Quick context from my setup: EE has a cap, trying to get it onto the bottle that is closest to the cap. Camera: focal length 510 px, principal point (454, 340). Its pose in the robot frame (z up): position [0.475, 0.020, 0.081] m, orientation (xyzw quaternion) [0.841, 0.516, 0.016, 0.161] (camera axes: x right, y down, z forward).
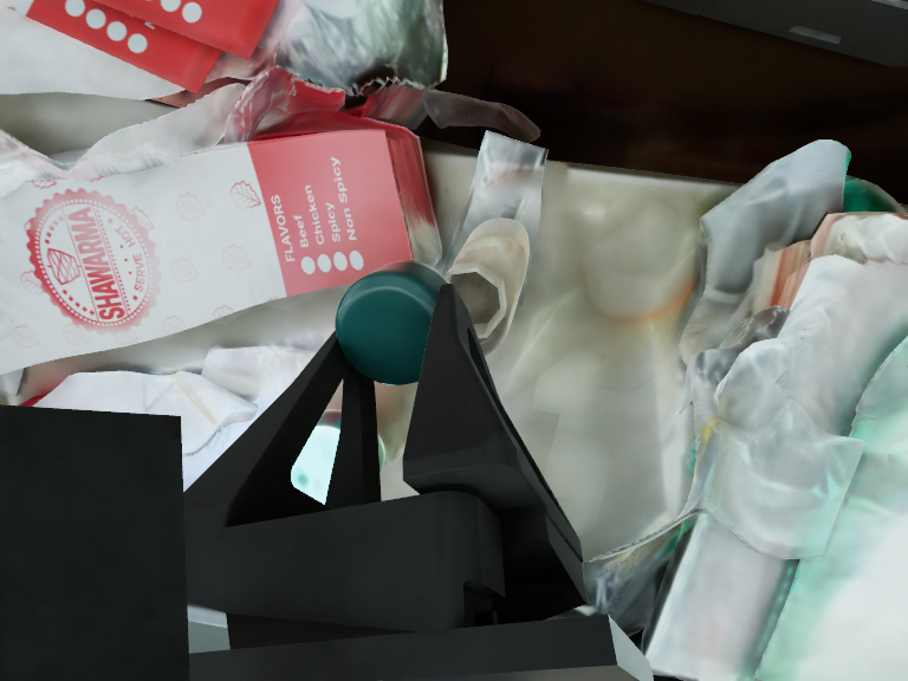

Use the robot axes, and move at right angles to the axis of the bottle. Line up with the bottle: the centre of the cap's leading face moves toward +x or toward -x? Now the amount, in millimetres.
11 mm +x

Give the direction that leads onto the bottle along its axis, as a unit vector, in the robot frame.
[0.00, 0.00, -1.00]

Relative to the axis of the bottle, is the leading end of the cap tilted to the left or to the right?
Right

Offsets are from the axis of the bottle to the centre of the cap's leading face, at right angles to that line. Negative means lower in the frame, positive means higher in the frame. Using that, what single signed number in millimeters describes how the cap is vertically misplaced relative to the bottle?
+4 mm

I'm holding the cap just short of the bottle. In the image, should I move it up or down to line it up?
down

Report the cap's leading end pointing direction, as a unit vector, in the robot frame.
[0.00, 0.06, -1.00]

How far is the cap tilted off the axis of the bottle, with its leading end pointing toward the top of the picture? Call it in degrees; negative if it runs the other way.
1.6

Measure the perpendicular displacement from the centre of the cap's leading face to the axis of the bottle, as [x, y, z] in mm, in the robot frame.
[10.9, 12.6, 0.0]

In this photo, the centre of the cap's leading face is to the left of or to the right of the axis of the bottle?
Left
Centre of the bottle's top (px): (467, 305)
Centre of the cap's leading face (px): (409, 312)
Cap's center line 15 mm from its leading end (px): (396, 325)
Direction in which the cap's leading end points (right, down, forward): [0.19, -0.31, 0.93]
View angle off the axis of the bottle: 14.5°

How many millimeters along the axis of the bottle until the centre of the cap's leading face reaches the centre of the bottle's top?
Hard to tell when looking along the axis: roughly 23 to 44 mm. A side view would help.
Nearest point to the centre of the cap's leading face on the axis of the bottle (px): (457, 325)
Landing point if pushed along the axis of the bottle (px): (426, 294)
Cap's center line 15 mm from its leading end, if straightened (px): (398, 324)
